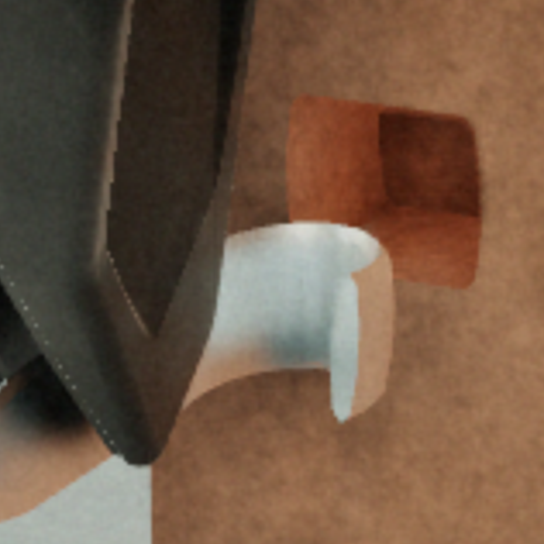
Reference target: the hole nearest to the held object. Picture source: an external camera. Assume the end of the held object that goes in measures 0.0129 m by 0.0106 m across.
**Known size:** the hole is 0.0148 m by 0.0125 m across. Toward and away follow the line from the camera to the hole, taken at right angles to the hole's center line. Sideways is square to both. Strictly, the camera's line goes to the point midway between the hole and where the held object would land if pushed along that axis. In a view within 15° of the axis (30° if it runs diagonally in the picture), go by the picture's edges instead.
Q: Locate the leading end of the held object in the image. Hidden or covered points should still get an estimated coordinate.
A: [347, 295]
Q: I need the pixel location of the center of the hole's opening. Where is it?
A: [383, 191]
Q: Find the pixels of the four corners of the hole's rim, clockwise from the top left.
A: [285, 91], [479, 118], [481, 292], [288, 263]
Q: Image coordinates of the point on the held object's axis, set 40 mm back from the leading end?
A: [67, 468]
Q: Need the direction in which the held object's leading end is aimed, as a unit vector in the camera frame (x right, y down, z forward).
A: [0.43, -0.23, 0.87]
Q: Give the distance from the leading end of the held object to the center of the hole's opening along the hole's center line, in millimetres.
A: 2.1 mm
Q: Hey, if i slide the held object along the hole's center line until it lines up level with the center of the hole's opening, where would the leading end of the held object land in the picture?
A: [360, 286]
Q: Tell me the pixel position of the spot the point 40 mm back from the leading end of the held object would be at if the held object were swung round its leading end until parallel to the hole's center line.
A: [67, 484]
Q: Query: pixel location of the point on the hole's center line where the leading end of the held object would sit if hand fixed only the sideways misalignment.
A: [369, 200]
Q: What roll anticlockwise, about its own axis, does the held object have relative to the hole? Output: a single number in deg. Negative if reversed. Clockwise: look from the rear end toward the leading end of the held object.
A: -3.3
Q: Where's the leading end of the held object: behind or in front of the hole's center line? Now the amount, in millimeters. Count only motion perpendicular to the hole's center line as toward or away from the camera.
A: behind, 5.8 mm
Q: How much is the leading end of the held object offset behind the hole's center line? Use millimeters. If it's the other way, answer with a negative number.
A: 5.8
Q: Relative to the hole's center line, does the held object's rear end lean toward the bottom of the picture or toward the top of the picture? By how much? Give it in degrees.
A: up, 1.2°
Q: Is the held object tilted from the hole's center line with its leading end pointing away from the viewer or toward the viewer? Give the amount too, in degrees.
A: away, 1.0°
